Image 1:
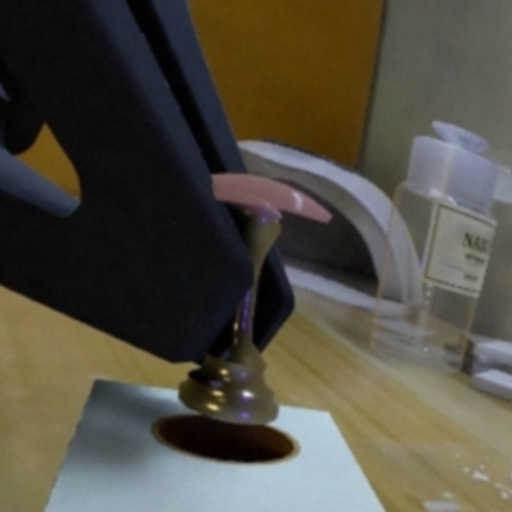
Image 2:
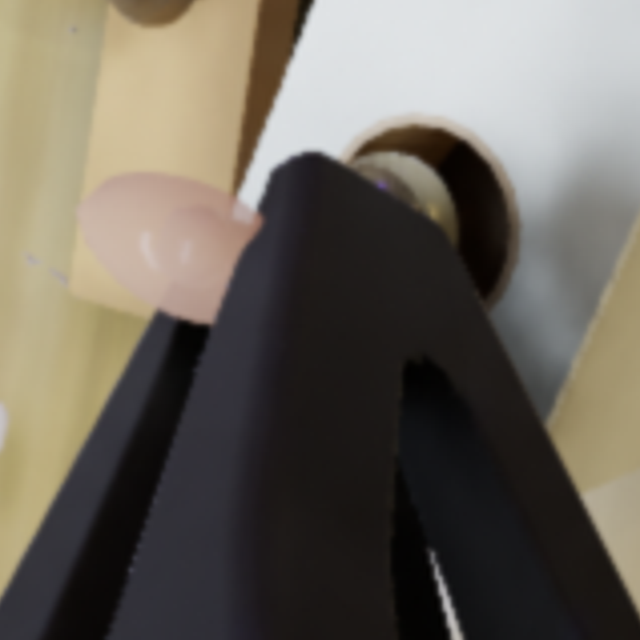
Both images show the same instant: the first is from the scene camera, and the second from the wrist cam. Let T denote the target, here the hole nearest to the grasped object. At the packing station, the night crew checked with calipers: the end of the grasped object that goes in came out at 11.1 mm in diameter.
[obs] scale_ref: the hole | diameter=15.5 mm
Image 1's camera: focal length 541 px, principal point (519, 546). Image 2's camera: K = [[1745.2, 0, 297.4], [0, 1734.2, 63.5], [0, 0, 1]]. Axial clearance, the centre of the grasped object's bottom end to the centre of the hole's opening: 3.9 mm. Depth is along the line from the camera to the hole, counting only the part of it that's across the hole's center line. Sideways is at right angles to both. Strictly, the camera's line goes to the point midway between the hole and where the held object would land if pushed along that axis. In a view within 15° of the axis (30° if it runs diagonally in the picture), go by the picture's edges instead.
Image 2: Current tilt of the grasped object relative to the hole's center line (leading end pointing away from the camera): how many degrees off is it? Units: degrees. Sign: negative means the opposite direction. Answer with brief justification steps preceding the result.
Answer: If it were straight, the grasped object would be seen about 30° from end-on
It's seen about 34° from end-on
Its tail end leans 34 - 30 = 4° away from the camera, so its leading end points toward the camera
Answer: -4
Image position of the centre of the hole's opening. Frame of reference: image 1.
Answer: (230, 437)
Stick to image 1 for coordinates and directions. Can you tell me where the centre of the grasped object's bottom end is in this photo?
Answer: (229, 409)
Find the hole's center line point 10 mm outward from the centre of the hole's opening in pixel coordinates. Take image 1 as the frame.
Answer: (235, 361)
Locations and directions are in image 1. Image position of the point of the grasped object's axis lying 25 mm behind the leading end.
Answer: (258, 190)
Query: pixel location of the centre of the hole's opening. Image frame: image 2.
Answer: (416, 227)
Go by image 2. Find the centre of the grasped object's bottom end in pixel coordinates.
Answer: (395, 228)
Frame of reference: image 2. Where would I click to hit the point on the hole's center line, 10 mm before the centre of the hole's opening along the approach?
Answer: (348, 234)
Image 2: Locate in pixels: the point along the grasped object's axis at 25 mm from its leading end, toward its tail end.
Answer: (172, 250)
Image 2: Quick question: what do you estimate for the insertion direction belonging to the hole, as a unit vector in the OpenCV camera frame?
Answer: [0.54, 0.03, 0.84]
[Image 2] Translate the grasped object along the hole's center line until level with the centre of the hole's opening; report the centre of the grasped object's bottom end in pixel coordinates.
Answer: (420, 226)
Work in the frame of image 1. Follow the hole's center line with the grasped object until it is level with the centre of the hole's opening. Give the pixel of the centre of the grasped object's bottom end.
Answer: (227, 437)
